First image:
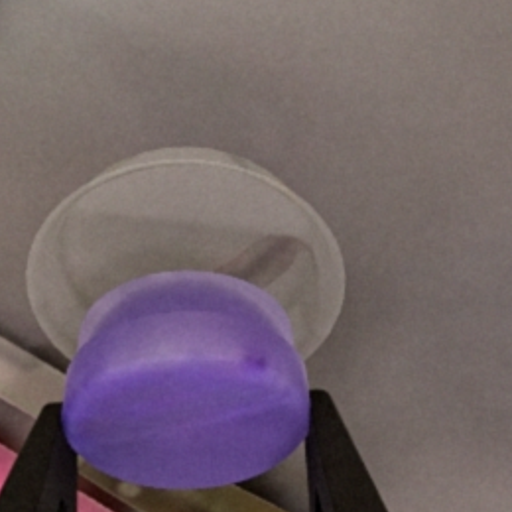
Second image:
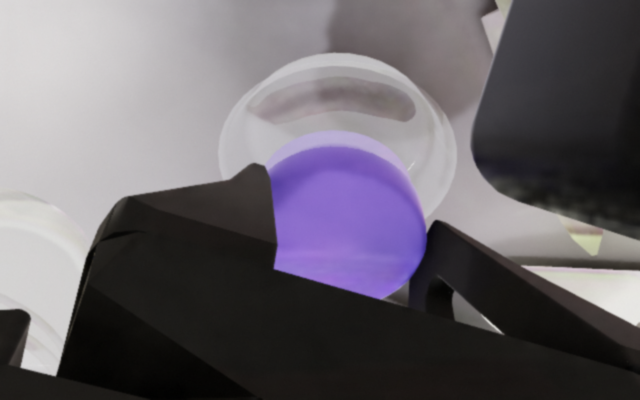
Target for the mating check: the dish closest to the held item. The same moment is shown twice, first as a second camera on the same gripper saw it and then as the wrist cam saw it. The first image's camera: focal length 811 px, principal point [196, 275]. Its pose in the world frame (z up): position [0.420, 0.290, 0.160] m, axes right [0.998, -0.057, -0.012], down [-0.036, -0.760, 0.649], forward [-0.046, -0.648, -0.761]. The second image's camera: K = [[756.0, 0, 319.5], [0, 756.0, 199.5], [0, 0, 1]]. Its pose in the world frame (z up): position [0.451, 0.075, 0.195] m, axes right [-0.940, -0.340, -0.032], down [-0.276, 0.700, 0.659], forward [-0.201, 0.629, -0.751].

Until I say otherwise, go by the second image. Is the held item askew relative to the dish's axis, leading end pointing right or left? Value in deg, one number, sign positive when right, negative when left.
-1
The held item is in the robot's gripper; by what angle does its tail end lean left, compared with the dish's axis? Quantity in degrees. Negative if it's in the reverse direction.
-1
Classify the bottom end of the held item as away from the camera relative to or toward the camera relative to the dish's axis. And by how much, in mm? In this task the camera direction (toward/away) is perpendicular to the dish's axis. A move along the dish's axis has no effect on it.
Away, 0.1 mm
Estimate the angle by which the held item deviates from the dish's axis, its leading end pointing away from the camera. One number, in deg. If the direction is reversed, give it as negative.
7
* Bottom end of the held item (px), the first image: [185, 342]
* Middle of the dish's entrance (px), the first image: [185, 293]
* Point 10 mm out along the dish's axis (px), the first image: [184, 330]
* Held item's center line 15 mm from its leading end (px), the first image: [186, 413]
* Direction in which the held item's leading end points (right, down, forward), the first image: [-0.02, -0.73, 0.68]
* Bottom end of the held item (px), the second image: [334, 197]
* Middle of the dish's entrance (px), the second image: [336, 163]
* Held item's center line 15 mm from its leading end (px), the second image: [334, 235]
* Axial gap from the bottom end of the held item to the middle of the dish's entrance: 13.2 mm
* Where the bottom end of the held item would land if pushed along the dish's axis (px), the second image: [335, 163]
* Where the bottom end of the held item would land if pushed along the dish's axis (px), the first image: [187, 292]
